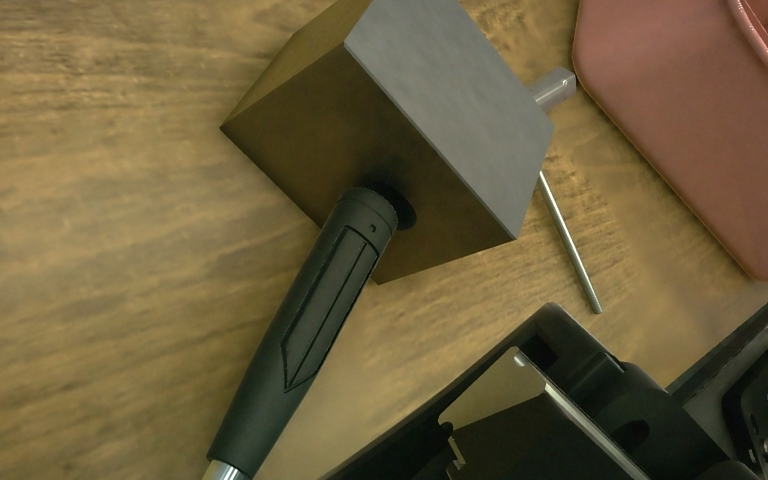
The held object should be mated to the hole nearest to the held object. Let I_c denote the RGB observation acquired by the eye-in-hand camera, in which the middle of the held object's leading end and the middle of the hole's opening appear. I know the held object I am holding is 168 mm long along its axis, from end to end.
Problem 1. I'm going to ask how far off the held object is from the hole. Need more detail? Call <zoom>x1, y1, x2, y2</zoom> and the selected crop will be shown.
<zoom>190, 60, 460, 330</zoom>
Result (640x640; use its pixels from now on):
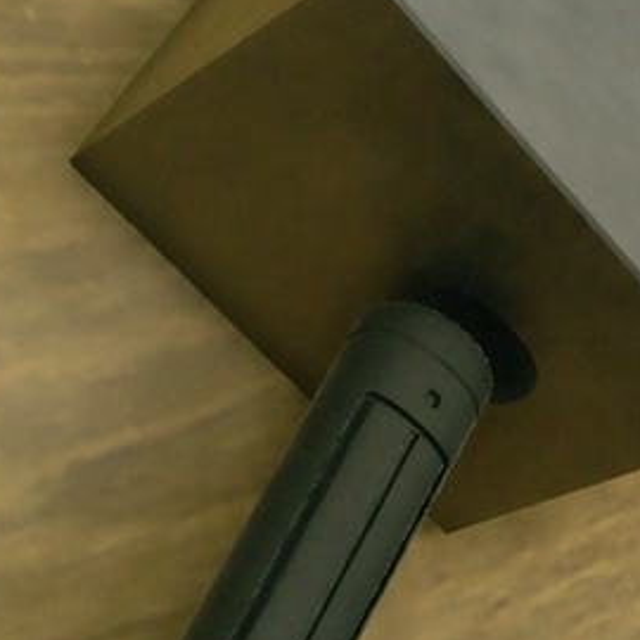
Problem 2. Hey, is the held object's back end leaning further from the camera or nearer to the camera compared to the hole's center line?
further
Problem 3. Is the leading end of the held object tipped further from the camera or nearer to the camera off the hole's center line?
nearer
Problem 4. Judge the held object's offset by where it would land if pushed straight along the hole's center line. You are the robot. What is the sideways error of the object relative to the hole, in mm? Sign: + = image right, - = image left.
-4.1 mm
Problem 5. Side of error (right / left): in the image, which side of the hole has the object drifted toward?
Left
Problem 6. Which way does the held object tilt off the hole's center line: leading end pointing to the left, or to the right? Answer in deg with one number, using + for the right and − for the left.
+1
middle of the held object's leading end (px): [432, 342]
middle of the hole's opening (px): [468, 347]
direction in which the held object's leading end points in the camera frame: [0.40, -0.76, 0.52]
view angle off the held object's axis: 57 degrees
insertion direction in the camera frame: [0.35, -0.70, 0.62]
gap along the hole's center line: 0.20 cm
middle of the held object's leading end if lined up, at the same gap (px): [462, 359]
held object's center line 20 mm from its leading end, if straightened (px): [370, 461]
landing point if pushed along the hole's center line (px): [438, 331]
